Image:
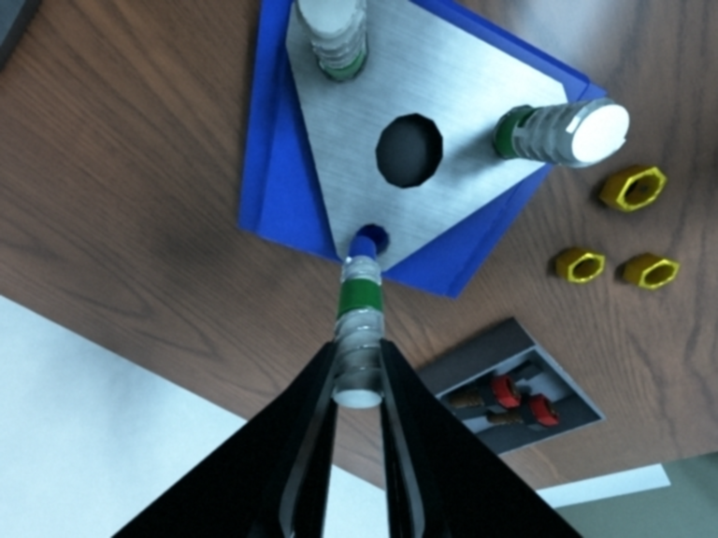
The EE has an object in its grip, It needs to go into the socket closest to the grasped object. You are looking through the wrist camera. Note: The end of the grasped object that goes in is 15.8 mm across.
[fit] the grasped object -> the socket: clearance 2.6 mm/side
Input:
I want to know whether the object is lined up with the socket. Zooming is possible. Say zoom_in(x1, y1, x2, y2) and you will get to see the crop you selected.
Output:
zoom_in(320, 200, 440, 320)
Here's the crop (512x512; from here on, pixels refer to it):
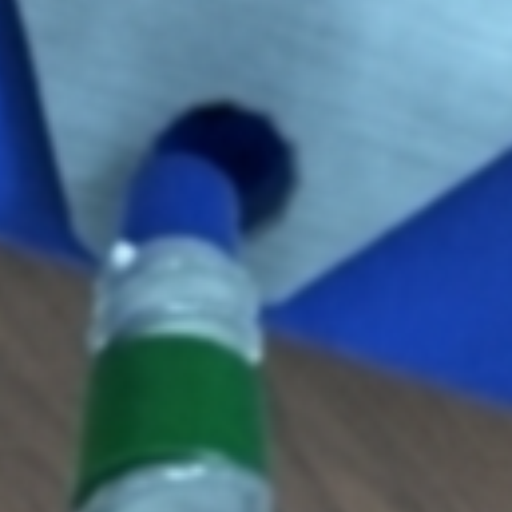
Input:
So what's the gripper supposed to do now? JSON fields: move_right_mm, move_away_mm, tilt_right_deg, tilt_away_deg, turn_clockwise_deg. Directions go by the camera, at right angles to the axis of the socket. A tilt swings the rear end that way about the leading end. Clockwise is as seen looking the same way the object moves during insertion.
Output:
{"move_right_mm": 5.8, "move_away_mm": 0.4, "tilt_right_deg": 1, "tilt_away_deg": -11, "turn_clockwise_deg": 0}
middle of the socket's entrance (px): [219, 176]
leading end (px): [179, 191]
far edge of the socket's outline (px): [220, 244]
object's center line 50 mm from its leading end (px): [171, 474]
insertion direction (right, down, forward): [0.02, -0.51, 0.86]
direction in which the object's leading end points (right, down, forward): [0.03, -0.66, 0.75]
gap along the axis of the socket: 5.7 mm
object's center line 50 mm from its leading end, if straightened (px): [175, 405]
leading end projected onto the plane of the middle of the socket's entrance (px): [180, 175]
